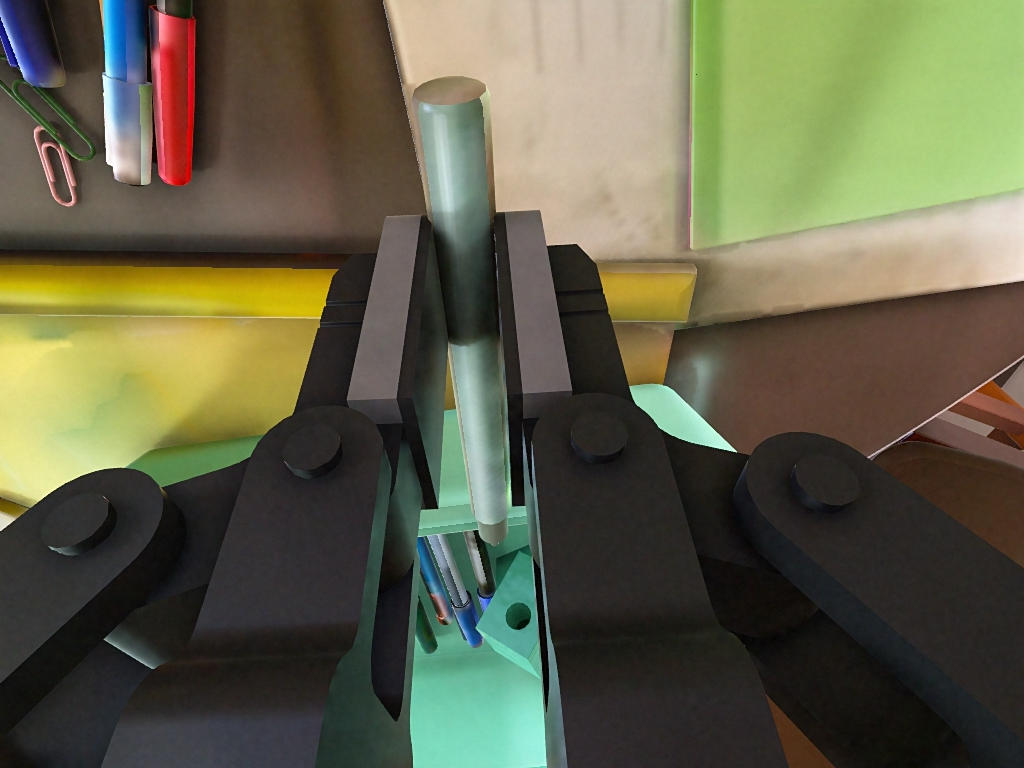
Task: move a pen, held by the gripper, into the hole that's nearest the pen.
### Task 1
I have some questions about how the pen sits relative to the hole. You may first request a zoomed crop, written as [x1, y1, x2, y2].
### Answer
[350, 390, 620, 660]
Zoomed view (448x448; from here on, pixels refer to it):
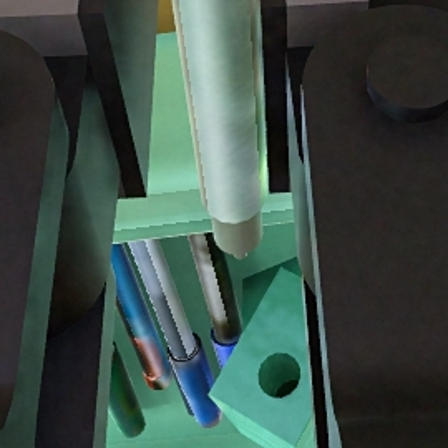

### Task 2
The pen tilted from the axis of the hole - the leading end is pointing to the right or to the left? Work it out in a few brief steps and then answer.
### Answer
Leading end at [240, 255]
50 mm back along its center line: [221, 60]
If it were straight, that would be at [168, 108]
The difference has a component of 49.1 px to the right
At about 8.21 px/mm, that's 49.1 / 8.21 = 6.0 mm
Its tail end leans asin(6.0 / 50) = 7° that way, so its leading end points to the left
Final answer: left

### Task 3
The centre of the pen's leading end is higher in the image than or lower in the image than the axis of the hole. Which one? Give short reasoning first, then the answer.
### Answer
Leading end at [240, 255], hole at [279, 374]
Gap along the axis ≈ 86.8 mm
Pushed straight in, it lands at [303, 384]
Its miss has a component of 10.1 px toward the bottom of the picture
Scale that way ≈ 4.48 px/mm
Offset = 10.1 / 4.48 = 2.3 mm
Final answer: lower

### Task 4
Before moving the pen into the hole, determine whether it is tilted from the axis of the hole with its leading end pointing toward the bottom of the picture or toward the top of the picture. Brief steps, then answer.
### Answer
Leading end at [240, 255]
50 mm back along its center line: [221, 60]
If it were straight, that would be at [168, 108]
The difference has a component of 47.6 px toward the top of the picture
At about 7.3 px/mm, that's 47.6 / 7.3 = 6.5 mm
Its tail end leans asin(6.5 / 50) = 7° that way, so its leading end points toward the bottom of the picture
Final answer: down

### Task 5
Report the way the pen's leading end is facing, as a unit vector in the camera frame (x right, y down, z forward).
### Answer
[0.02, 0.68, 0.73]

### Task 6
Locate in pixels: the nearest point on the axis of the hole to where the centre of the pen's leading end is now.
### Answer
[206, 243]
